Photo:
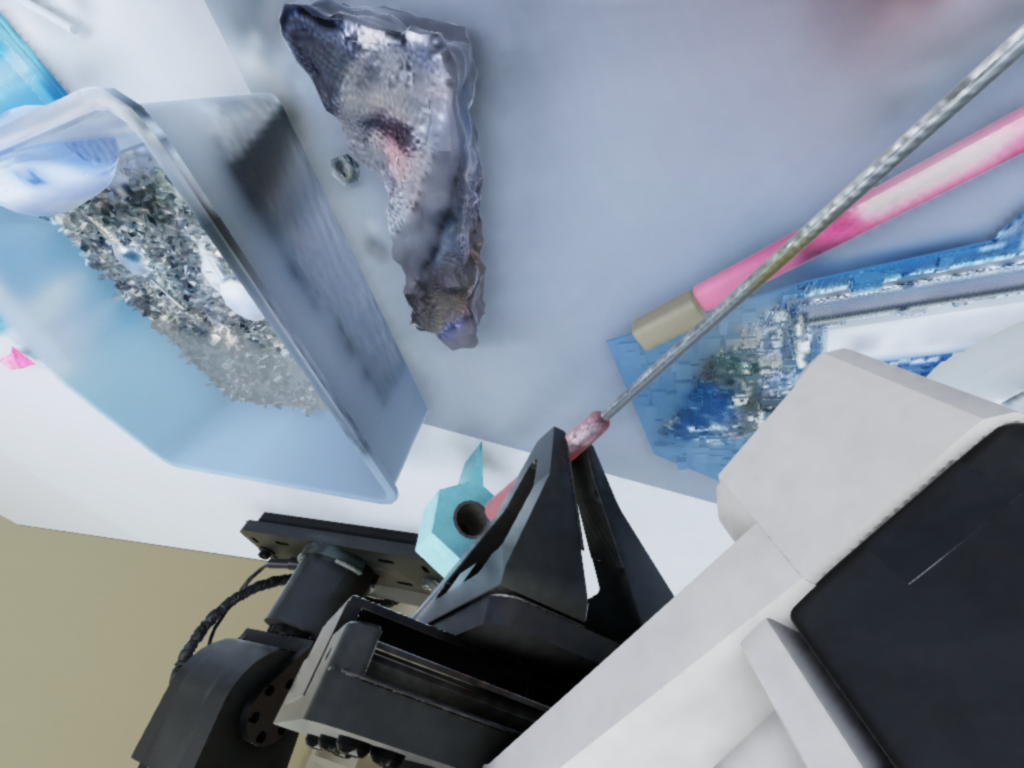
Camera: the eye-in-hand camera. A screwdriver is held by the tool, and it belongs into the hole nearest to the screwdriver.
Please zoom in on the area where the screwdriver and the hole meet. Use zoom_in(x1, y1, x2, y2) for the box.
zoom_in(450, 470, 550, 570)
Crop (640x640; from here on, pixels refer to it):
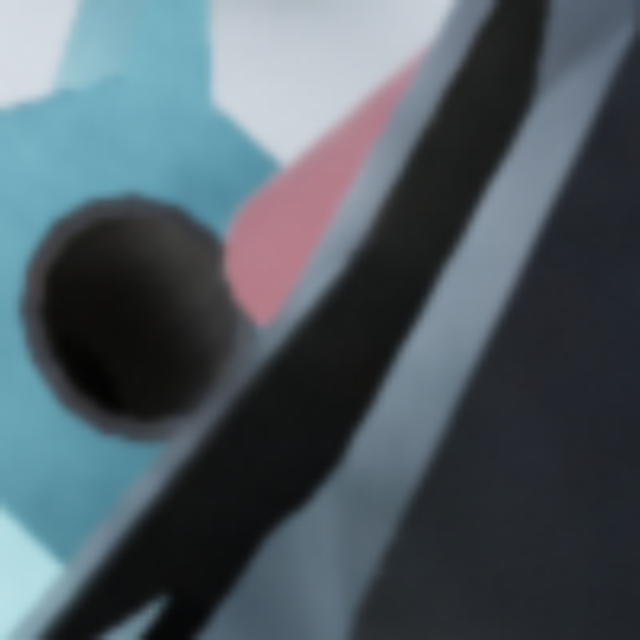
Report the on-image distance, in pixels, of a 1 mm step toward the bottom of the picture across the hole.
12.9
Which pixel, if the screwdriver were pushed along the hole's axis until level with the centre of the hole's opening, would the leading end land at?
[233, 320]
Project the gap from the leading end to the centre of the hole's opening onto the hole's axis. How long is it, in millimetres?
9.3 mm
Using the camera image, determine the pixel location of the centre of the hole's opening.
[140, 315]
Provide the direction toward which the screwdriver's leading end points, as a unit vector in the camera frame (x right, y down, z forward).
[-0.48, 0.60, 0.64]
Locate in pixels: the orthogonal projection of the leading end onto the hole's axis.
[186, 270]
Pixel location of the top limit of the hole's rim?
[147, 214]
